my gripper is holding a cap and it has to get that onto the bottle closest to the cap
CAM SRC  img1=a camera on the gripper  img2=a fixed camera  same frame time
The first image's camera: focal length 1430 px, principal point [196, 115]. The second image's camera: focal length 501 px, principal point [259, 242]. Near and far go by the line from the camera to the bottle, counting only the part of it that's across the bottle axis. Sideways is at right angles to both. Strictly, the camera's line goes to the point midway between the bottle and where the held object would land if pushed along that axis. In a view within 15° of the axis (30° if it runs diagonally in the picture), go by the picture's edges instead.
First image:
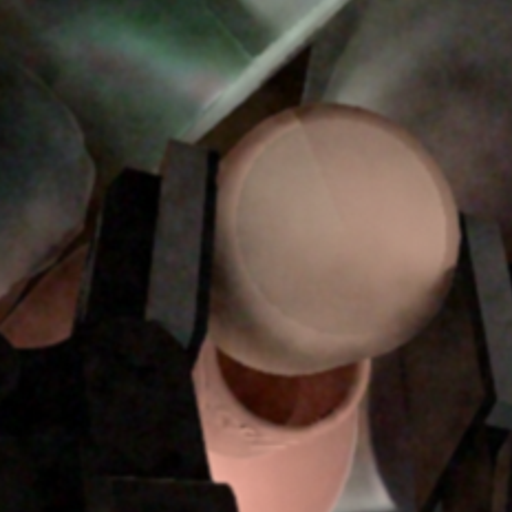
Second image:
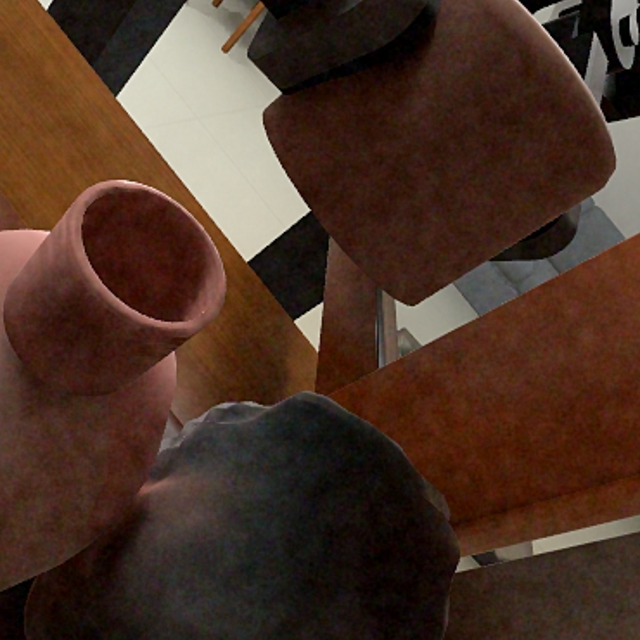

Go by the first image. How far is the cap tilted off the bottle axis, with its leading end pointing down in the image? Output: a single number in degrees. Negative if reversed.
-1
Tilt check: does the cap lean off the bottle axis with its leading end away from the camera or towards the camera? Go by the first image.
Away
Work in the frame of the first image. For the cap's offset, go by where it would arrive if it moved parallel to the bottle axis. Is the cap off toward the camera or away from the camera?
toward the camera
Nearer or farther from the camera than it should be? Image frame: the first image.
nearer
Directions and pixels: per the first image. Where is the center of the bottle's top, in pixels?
[288, 347]
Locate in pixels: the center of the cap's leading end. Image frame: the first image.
[289, 257]
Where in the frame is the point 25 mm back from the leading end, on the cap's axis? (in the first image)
[336, 228]
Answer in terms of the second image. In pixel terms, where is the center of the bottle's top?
[155, 252]
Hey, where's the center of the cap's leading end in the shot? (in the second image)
[344, 202]
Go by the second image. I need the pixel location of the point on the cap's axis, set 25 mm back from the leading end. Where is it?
[508, 78]
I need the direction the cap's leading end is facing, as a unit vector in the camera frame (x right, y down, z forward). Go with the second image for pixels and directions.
[-0.73, 0.57, 0.37]
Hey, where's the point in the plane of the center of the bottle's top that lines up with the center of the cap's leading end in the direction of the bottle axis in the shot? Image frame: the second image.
[214, 304]
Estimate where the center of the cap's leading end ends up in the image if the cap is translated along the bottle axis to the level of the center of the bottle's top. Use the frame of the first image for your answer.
[221, 303]
